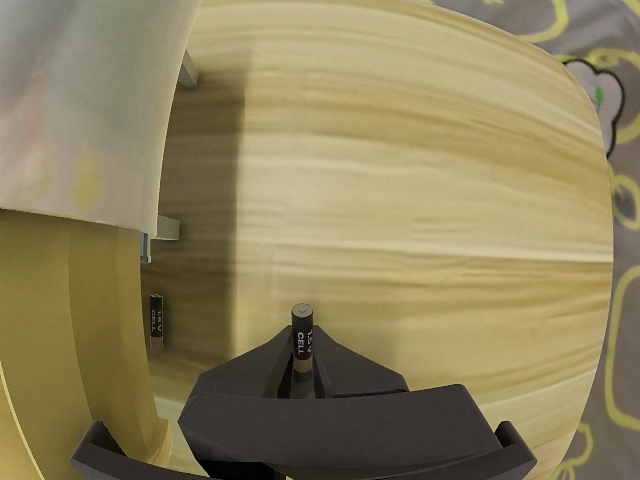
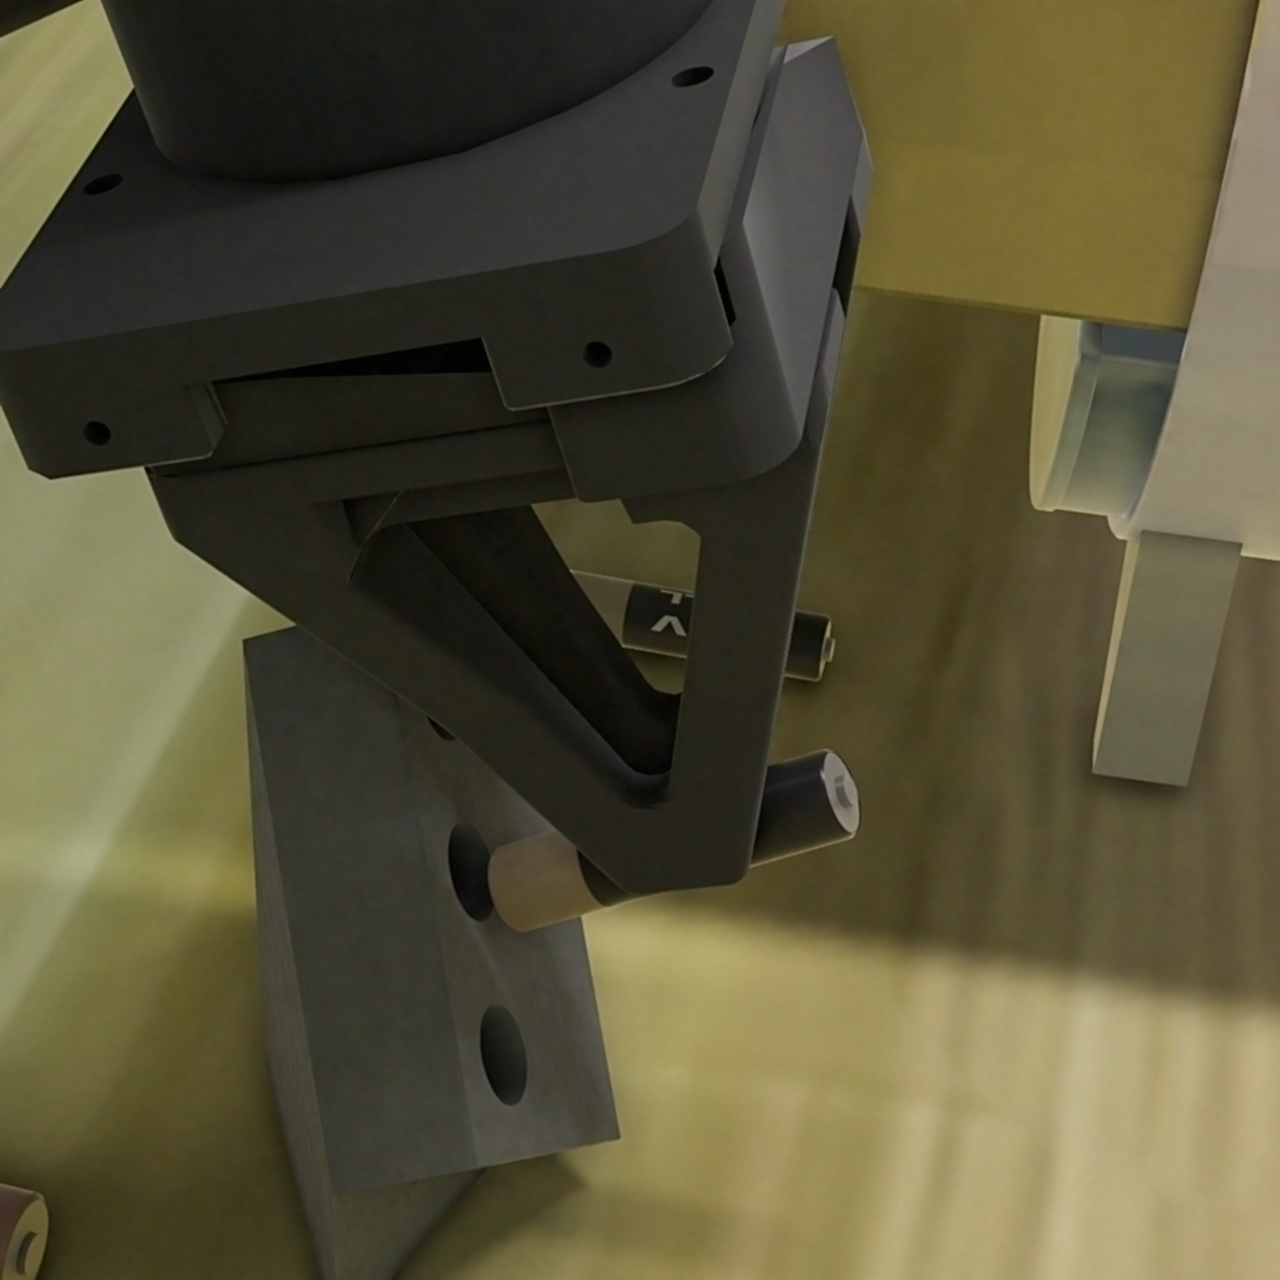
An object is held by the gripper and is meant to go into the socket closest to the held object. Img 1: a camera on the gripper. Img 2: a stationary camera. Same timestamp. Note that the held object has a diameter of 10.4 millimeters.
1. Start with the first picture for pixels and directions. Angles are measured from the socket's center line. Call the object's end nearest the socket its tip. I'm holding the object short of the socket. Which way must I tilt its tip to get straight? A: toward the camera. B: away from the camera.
A
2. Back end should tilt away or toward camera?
away
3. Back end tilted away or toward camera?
toward
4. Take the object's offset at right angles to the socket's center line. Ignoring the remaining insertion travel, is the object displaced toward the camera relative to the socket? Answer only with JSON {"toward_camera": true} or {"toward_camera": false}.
{"toward_camera": false}
